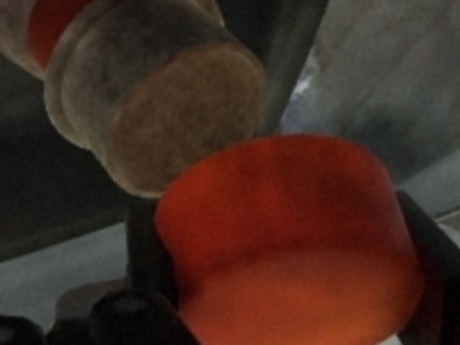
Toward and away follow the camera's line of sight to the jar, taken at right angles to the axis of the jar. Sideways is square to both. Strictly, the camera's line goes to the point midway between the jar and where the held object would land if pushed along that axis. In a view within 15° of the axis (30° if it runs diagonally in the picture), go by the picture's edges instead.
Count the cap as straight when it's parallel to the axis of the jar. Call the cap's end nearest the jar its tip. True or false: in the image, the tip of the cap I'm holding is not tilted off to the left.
True
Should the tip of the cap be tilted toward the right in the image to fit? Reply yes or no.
no
